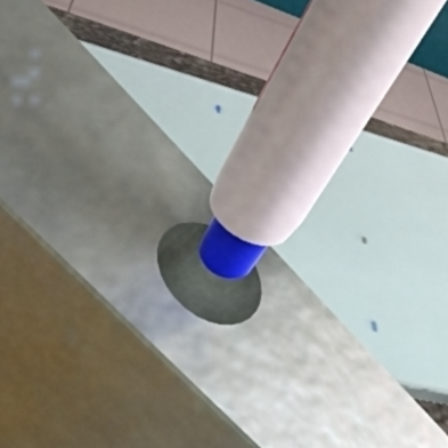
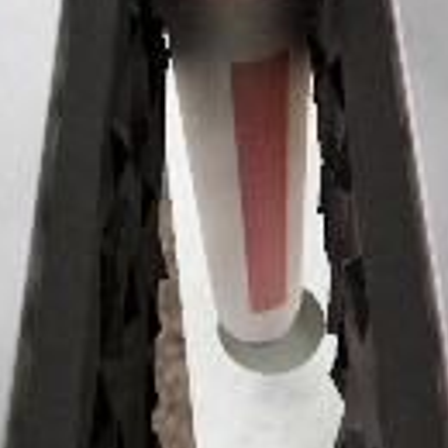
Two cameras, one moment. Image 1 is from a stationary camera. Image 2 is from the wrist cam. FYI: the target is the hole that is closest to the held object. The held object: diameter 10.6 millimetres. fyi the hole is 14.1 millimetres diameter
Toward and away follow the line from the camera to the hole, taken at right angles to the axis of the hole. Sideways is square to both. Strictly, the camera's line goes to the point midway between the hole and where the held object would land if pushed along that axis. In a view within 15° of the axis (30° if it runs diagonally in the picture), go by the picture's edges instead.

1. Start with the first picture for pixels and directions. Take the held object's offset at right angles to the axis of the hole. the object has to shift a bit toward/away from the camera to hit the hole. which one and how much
toward, 2 mm
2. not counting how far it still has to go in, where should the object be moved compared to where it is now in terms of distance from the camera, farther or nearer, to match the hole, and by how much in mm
nearer, 2 mm
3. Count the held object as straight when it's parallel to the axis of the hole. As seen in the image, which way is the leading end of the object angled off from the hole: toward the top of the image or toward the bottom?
bottom
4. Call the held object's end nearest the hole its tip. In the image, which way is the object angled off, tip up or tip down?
Tip down
